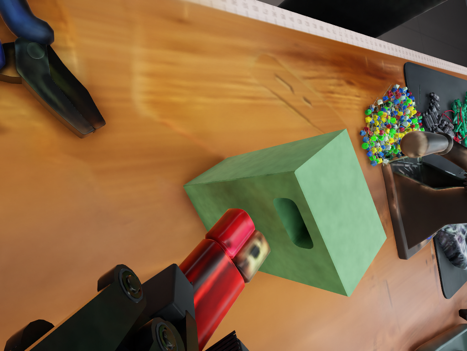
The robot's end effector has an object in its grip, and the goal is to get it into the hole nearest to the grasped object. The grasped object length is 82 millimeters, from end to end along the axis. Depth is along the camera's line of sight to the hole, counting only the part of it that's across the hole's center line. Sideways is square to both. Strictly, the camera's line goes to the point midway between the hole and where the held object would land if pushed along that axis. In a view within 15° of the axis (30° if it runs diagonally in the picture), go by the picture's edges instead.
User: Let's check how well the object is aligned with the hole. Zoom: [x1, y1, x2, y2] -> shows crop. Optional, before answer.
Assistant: [130, 111, 370, 351]
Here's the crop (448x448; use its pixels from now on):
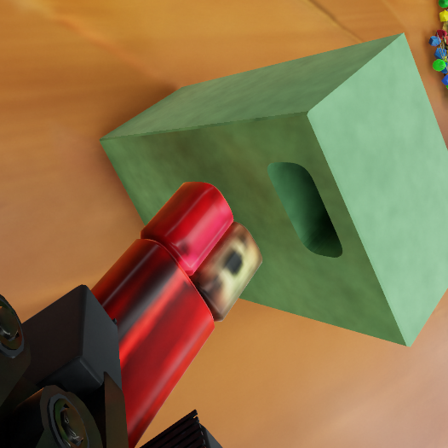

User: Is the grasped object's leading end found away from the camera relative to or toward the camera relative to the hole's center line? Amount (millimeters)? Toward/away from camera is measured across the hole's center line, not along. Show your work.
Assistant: Leading end at (227, 218), hole at (304, 210)
Gap along the axis ≈ 11.6 mm
Pushed straight in, it lands at (263, 185)
Its miss has a component of 12.8 px away from the camera
Scale that way ≈ 2.93 px/mm
Offset = 12.8 / 2.93 = 4.4 mm
Final answer: away, 4.4 mm

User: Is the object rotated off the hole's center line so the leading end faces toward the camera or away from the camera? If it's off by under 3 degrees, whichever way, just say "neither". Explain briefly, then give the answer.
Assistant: If it were straight, the object would be seen about 60° from end-on
It's seen about 59° from end-on
Its rear end leans 60 - 59 = 1° toward the camera, so its leading end points away from the camera
Final answer: neither

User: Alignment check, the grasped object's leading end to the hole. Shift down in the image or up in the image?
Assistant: down

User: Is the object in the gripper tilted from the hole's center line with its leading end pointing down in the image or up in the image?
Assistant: up

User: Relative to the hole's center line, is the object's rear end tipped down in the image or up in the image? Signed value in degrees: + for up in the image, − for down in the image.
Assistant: -9

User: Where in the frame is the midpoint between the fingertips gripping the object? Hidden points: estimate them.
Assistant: (109, 385)

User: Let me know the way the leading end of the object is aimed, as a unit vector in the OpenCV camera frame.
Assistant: [0.57, -0.57, 0.59]

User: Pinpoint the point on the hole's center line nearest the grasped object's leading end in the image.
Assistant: (268, 246)

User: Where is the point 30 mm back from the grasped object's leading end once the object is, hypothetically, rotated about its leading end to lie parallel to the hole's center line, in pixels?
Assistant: (106, 326)
